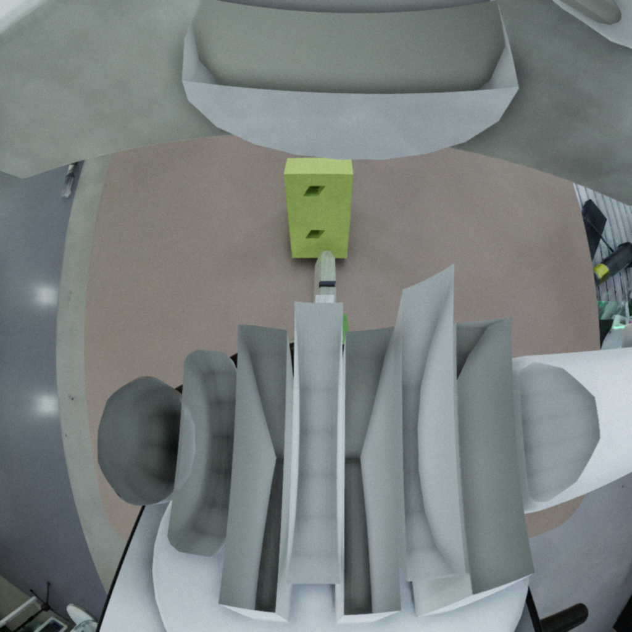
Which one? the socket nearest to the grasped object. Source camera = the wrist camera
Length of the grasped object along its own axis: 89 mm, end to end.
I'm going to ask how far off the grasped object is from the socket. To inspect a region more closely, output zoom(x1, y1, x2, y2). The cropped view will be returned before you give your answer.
zoom(290, 200, 410, 320)
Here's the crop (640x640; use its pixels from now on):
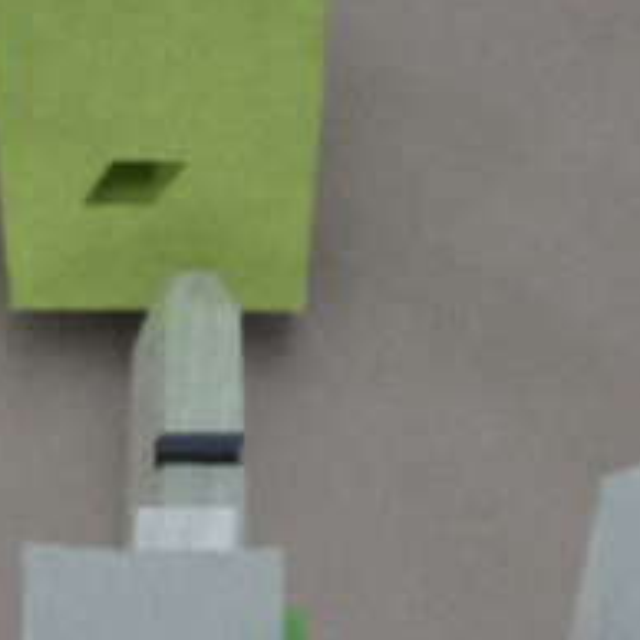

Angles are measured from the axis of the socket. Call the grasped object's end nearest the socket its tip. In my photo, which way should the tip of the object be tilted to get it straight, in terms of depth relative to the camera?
Toward the camera

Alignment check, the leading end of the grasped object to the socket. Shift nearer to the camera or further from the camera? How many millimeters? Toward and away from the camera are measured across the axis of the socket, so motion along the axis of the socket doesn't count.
Nearer, 9 mm
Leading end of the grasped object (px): x=186, y=280
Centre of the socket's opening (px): x=133, y=183
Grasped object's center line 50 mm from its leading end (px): x=184, y=520
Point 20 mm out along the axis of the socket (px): x=128, y=275
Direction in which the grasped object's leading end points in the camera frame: [0.03, -0.75, 0.66]
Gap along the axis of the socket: 11 mm
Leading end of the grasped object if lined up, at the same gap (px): x=130, y=234
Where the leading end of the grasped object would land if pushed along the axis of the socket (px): x=187, y=229
